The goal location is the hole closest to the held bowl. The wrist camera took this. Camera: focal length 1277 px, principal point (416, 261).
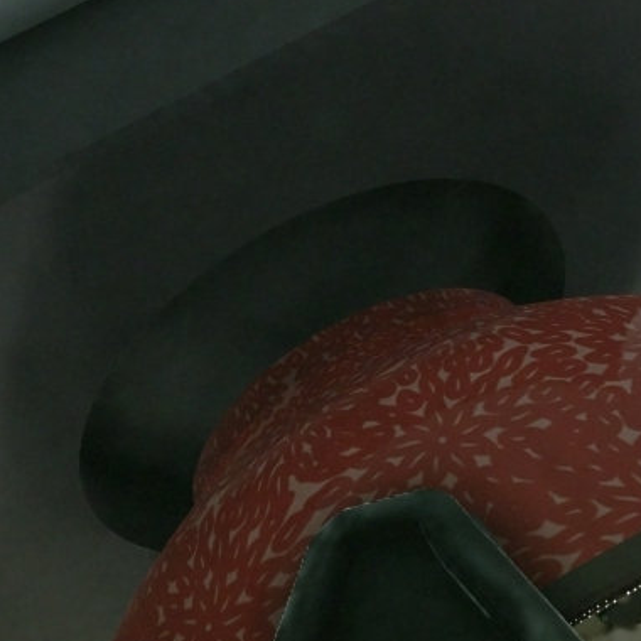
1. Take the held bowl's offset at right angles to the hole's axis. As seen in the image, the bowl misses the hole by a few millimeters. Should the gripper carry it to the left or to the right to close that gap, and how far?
To the left, 0.6 mm
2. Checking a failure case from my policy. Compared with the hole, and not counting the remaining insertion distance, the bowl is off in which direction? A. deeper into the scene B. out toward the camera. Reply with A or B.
A
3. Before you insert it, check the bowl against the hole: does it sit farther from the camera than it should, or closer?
Farther
